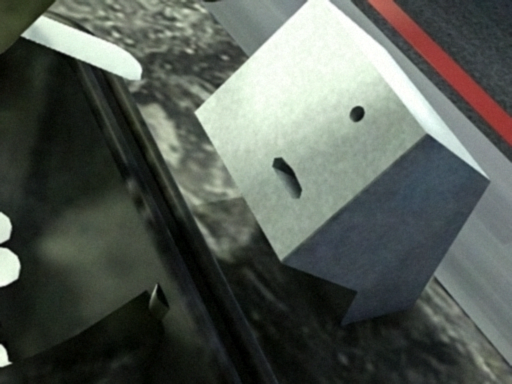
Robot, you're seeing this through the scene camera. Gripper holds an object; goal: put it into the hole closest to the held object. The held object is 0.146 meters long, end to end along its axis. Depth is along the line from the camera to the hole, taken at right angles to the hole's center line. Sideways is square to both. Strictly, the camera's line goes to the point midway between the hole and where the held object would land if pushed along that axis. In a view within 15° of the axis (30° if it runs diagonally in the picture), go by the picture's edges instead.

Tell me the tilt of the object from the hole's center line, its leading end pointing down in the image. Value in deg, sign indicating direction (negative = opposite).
-6.6
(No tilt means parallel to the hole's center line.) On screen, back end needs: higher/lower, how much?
Higher, 6.6°
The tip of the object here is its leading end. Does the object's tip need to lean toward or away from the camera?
It needs to lean away from the camera.
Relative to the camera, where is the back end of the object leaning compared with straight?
Away from the camera
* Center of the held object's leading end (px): [138, 67]
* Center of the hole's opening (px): [287, 176]
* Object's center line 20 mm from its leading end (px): [66, 39]
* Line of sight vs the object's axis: 53.5°
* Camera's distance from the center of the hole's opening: 25.4 cm
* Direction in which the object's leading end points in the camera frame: [0.67, 0.19, 0.72]
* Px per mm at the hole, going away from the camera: 2.8
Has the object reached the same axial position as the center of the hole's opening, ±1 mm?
No
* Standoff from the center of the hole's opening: 66.1 mm
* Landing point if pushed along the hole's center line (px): [294, 154]
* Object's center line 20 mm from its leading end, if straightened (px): [74, 31]
